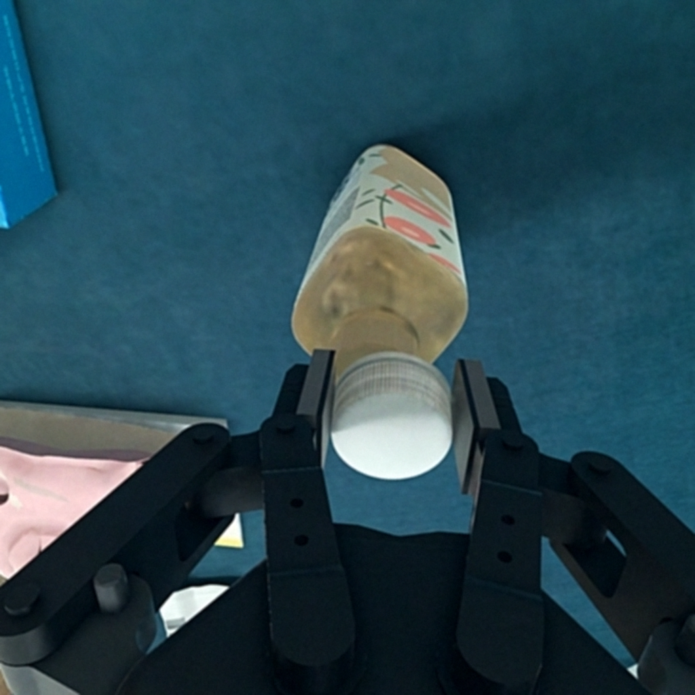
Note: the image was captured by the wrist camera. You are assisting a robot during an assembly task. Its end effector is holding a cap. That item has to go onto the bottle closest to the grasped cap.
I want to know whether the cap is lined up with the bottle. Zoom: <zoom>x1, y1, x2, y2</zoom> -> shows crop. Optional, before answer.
<zoom>270, 250, 530, 510</zoom>
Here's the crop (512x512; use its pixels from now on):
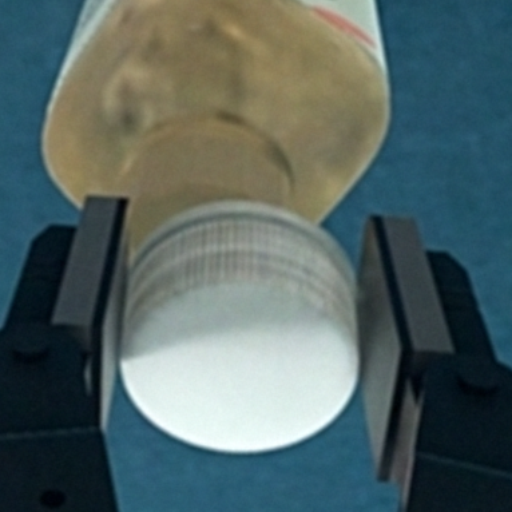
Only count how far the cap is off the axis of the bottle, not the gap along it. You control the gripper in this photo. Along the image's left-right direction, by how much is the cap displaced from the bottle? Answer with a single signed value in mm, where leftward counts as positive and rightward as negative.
-7.1 mm
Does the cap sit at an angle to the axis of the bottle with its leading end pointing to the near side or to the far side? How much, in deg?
near side, 2°
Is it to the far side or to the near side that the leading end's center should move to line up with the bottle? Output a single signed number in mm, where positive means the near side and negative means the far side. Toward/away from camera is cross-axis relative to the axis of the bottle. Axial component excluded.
3.1
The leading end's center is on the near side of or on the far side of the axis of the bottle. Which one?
far side
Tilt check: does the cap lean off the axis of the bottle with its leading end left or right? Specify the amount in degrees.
left, 1°
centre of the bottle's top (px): (198, 264)
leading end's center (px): (239, 293)
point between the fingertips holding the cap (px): (243, 276)
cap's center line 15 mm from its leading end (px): (238, 356)
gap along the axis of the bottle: 2.9 mm
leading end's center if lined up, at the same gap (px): (197, 275)
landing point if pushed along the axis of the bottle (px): (240, 282)
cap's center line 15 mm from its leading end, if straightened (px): (236, 353)
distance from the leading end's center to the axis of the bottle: 7.7 mm
